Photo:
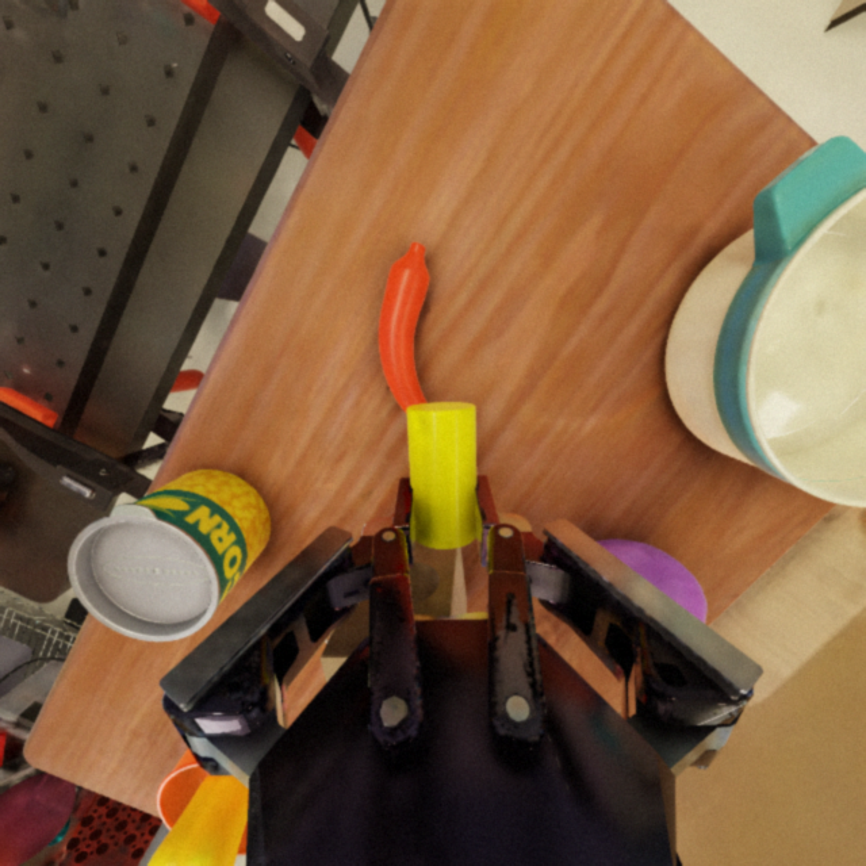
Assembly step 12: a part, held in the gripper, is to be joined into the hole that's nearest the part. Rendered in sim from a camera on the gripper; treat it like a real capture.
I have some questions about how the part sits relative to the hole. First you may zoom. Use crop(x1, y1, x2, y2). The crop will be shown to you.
crop(230, 280, 580, 630)
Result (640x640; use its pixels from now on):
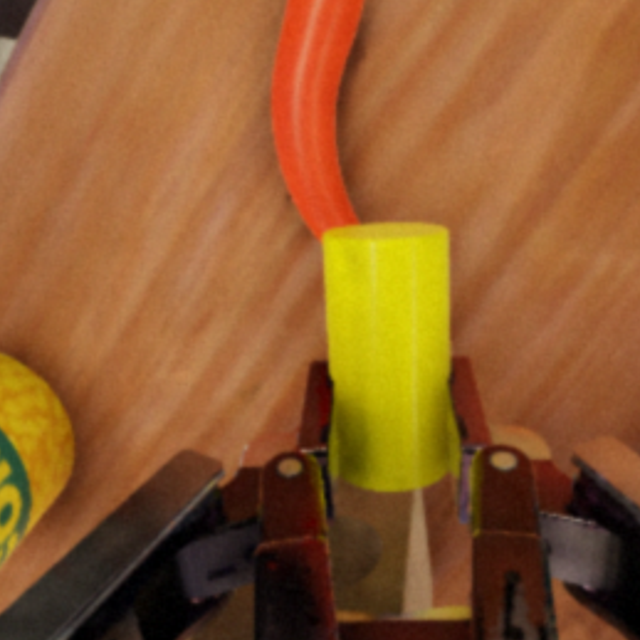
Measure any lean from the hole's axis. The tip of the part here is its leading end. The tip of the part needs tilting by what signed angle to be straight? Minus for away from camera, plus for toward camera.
-3°
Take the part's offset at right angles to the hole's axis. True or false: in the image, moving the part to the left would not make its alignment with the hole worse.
True
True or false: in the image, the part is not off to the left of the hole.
True
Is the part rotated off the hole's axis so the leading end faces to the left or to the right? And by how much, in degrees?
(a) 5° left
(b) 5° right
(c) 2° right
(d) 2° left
a
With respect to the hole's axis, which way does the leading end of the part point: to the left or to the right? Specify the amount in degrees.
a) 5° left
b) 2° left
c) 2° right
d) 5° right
a
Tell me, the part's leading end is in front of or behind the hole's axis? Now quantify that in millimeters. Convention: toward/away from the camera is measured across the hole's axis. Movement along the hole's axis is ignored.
behind, 1.2 mm
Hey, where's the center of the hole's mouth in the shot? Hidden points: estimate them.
x=323, y=552
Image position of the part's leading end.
x=393, y=462
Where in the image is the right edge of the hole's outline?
x=382, y=542
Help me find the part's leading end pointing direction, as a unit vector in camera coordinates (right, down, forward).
[0.04, 0.98, 0.20]
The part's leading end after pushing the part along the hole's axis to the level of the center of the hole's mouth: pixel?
x=402, y=535
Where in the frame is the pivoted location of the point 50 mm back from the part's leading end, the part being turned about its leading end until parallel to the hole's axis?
x=369, y=273
